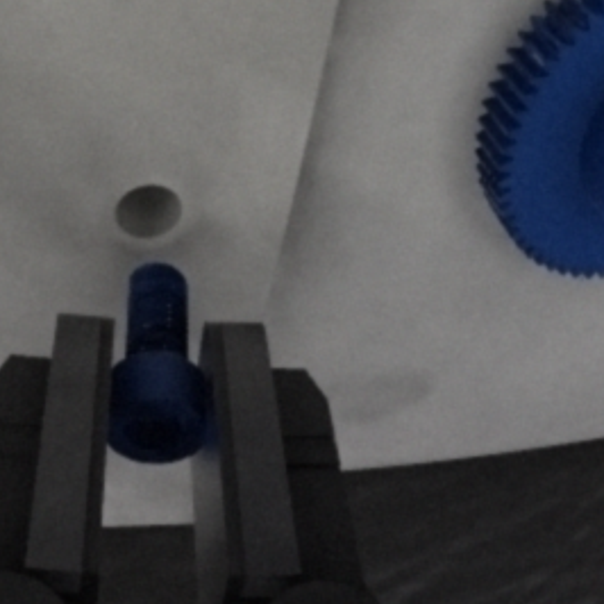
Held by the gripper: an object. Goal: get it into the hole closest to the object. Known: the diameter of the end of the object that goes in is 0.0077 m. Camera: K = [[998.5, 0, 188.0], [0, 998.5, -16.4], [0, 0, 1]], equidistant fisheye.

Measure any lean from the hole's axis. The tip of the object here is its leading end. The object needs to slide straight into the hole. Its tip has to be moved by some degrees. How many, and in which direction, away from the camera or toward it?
1.6 degrees, toward the camera.
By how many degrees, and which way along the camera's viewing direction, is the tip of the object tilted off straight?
1.6° away from the camera
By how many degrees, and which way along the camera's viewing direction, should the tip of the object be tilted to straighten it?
1.6° toward the camera
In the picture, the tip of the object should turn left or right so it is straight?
left
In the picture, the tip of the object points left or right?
right
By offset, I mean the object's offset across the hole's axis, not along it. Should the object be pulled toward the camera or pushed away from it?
pulled
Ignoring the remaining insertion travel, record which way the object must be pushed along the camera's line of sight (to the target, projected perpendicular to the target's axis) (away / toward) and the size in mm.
Toward, 4.8 mm
